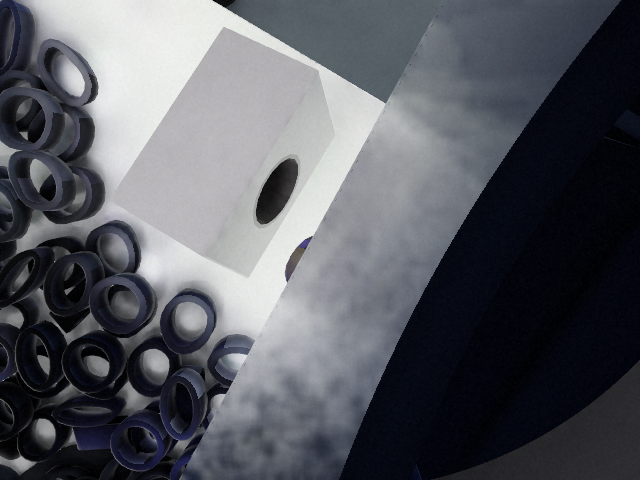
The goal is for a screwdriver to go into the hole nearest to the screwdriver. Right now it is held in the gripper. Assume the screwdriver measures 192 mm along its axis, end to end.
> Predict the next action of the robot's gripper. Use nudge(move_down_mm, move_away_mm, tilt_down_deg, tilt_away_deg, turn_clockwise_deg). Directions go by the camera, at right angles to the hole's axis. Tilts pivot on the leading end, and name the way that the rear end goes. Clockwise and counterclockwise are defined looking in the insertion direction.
nudge(-17.5, 3.2, -2, 7, 0)
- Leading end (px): [301, 258]
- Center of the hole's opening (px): [277, 192]
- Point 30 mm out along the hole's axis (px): [344, 228]
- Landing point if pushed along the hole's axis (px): [253, 230]
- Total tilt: 7.3 deg
